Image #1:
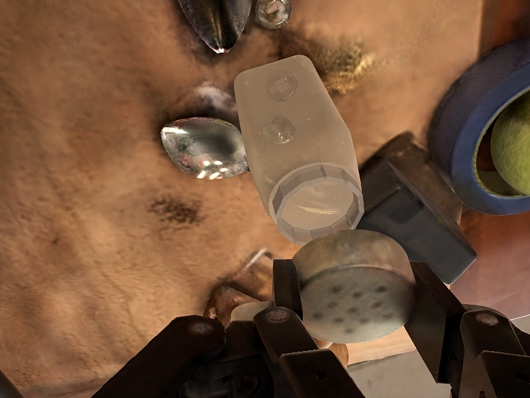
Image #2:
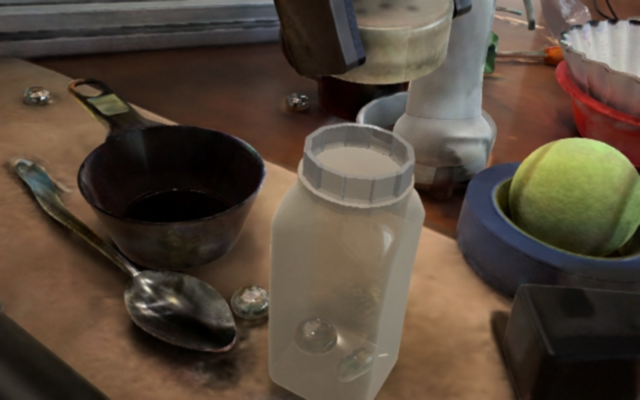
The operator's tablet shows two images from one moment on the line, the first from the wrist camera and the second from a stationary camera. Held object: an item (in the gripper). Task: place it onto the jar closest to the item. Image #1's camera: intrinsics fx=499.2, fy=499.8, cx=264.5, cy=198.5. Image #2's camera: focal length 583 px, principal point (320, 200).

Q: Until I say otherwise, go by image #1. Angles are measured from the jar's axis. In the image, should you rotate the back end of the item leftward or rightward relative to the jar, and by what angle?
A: Rightward, 7.5°
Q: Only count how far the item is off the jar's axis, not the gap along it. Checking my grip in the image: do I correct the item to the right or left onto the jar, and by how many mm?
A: Left, 2 mm
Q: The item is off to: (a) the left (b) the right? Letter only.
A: b
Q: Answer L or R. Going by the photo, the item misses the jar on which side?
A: R
